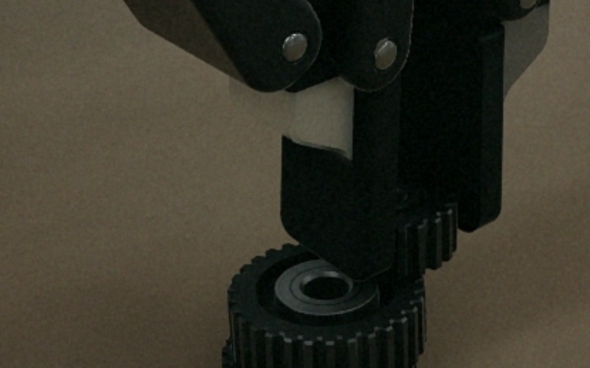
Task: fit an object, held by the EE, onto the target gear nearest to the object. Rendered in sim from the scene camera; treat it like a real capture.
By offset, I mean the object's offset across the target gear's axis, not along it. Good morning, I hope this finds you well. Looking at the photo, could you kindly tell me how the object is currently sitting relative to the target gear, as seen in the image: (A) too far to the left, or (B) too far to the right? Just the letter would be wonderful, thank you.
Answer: B
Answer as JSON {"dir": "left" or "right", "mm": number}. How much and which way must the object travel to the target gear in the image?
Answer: {"dir": "left", "mm": 11.3}
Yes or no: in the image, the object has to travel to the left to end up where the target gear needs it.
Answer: Yes
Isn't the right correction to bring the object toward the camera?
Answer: Yes
